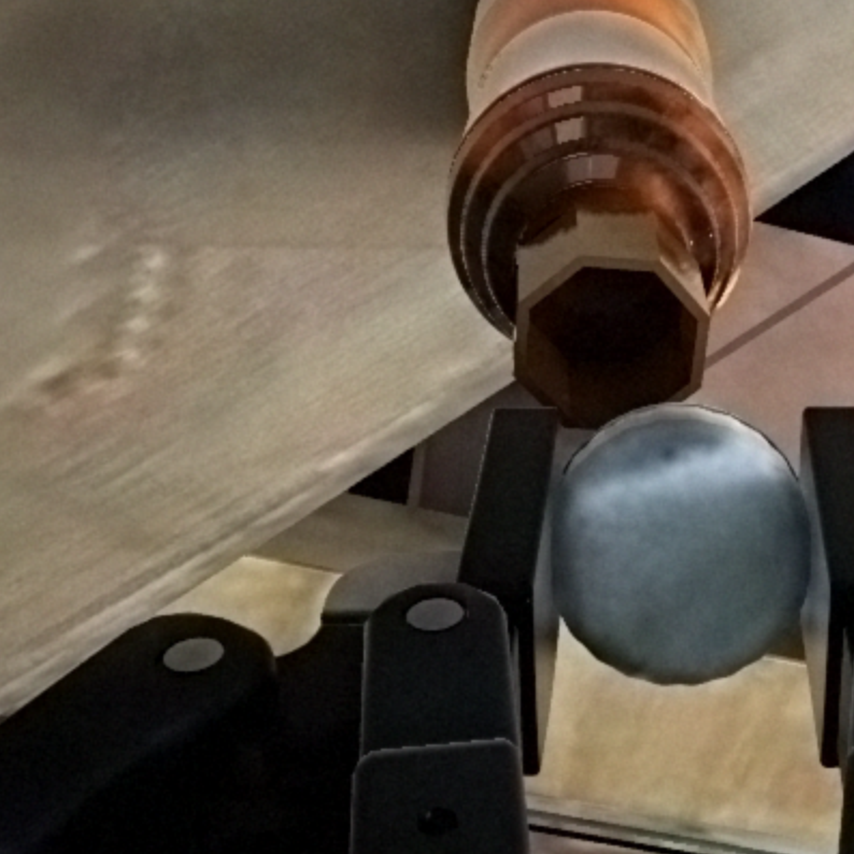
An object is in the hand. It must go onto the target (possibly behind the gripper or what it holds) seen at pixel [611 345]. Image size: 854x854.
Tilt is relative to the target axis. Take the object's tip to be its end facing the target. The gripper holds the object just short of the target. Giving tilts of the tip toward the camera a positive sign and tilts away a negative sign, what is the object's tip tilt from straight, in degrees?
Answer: -26°

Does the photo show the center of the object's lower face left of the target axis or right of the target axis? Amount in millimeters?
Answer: Right, 5 mm

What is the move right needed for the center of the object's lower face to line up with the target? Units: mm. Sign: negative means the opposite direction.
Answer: -5

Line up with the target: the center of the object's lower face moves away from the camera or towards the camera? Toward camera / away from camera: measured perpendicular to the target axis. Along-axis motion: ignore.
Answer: Towards

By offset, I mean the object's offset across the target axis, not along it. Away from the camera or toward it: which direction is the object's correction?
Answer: Toward the camera.
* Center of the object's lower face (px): (678, 532)
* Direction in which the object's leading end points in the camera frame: [-0.04, -0.07, 1.00]
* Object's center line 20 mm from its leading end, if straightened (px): (693, 635)
